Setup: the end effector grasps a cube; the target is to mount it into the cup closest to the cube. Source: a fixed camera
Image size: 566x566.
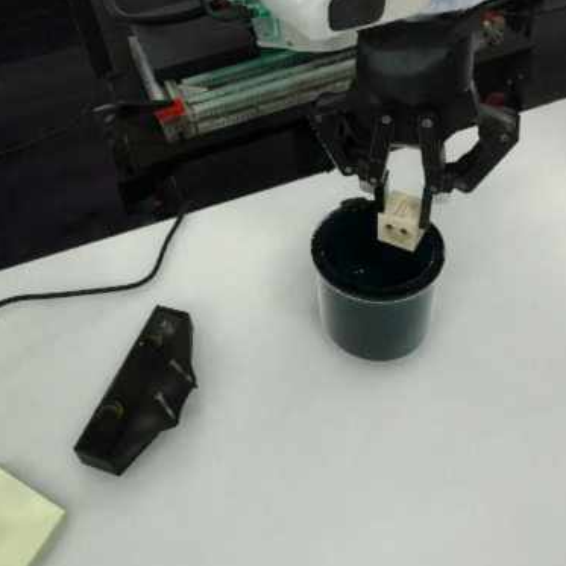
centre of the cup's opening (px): [376, 243]
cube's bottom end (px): [402, 233]
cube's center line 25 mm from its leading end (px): [403, 210]
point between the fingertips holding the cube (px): [403, 217]
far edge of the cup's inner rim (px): [378, 206]
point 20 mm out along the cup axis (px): [376, 225]
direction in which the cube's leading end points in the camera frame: [0.13, 0.77, 0.62]
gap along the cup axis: 0.6 mm
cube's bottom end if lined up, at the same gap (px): [376, 243]
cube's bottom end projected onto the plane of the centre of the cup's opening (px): [402, 234]
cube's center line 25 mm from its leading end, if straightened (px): [403, 210]
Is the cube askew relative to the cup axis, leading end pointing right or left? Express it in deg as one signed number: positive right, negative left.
0
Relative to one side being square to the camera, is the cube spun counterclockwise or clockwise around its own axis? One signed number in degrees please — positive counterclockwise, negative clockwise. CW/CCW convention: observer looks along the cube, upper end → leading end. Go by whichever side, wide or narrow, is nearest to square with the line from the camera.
-20
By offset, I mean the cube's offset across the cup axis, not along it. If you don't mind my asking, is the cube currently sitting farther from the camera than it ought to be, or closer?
farther
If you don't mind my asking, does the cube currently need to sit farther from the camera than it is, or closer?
closer
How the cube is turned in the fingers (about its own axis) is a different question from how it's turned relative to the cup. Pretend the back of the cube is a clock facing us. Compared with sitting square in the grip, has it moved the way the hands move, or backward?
It has moved the way the hands move, 13°.
